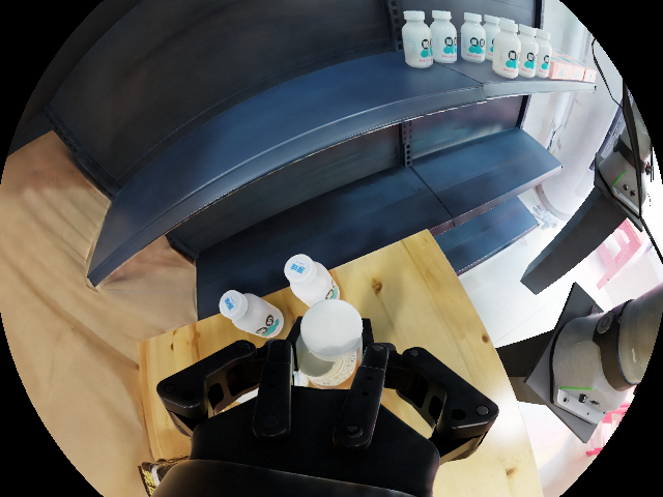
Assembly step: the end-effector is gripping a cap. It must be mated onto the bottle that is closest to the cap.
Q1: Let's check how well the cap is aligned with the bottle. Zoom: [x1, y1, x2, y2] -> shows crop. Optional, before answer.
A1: [230, 260, 400, 430]
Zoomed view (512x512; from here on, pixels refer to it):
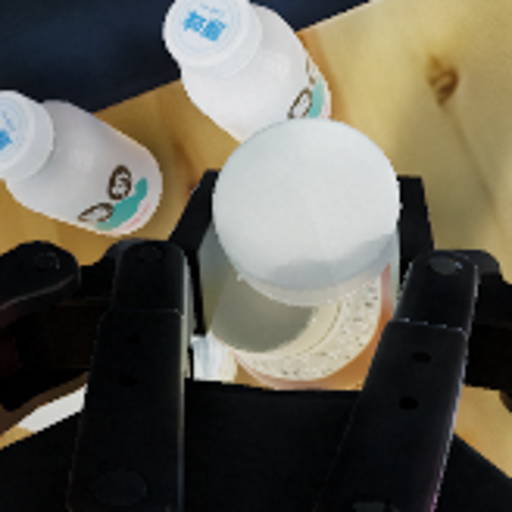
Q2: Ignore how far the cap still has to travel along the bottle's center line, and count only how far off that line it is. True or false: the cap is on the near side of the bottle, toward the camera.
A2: True
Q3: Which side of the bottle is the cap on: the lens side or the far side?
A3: the lens side
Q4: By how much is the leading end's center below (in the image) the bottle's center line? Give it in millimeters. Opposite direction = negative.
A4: -19
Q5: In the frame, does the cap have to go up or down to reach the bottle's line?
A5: It has to go down in the frame.
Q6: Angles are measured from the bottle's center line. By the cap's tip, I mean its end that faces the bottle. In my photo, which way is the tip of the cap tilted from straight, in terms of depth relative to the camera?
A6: Away from the camera
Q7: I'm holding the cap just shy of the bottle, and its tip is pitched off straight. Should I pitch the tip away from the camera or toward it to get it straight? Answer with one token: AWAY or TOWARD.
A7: TOWARD
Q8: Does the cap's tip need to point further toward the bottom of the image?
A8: No
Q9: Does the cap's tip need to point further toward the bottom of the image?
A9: No
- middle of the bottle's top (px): (256, 289)
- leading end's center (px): (310, 222)
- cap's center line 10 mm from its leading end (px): (307, 207)
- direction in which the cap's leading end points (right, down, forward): [0.08, 0.63, 0.77]
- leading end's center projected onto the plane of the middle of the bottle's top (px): (320, 228)
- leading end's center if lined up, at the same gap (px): (242, 287)
